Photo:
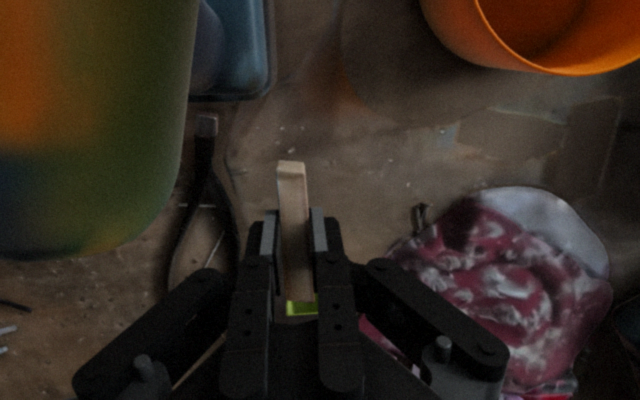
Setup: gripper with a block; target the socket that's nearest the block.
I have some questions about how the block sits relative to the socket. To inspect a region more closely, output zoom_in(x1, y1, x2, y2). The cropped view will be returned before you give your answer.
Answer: zoom_in(180, 90, 490, 400)
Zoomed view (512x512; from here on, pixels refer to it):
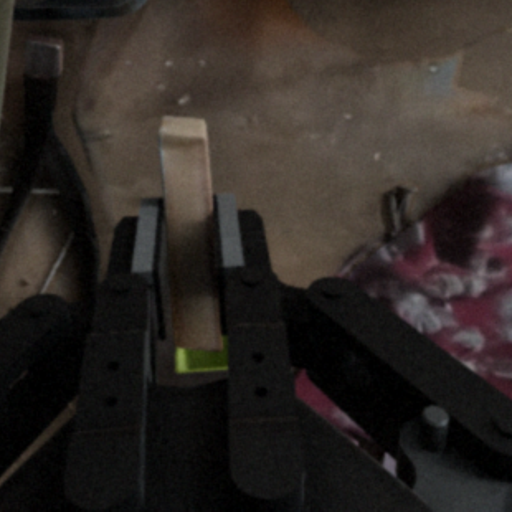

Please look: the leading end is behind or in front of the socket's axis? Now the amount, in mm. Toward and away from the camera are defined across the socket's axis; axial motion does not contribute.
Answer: in front, 20 mm

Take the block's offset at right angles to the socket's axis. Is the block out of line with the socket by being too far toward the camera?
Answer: Yes

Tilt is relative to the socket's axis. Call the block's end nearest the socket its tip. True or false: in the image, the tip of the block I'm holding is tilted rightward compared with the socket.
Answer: False

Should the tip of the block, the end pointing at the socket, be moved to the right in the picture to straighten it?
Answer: Yes
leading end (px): (199, 337)
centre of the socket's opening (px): (207, 348)
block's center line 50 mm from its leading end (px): (190, 181)
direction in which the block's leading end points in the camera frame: [0.04, 0.95, 0.32]
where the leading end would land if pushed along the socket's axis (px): (207, 381)
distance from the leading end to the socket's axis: 20 mm
